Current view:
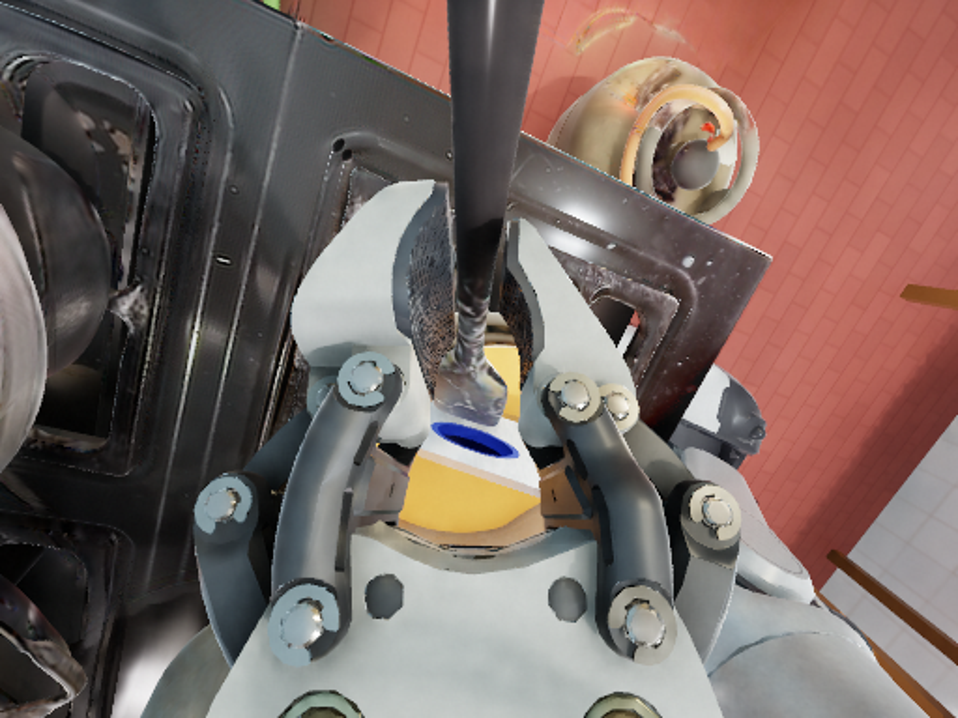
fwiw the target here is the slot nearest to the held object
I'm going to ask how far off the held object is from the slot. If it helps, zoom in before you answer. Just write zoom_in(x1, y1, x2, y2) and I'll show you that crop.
zoom_in(350, 230, 590, 470)
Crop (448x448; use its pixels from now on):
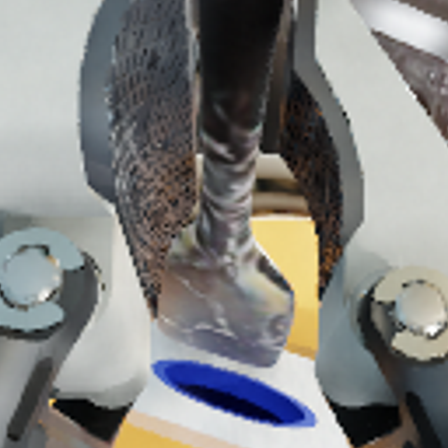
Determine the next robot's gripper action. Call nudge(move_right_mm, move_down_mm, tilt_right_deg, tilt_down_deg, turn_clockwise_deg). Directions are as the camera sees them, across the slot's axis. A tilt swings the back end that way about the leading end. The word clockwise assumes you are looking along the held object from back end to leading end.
nudge(6.0, 11.2, 2, 10, 0)
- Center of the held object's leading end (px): (215, 355)
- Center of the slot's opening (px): (234, 393)
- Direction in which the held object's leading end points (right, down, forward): [-0.06, 0.50, 0.86]
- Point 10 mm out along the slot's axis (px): (237, 388)
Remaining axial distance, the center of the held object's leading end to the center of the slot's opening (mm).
Hard to tell from nearly end-on: roughly 0 to 16 mm. A look from the side would help.
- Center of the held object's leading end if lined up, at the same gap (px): (234, 392)
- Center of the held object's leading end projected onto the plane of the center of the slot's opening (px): (214, 356)
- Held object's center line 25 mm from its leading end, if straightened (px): (220, 337)
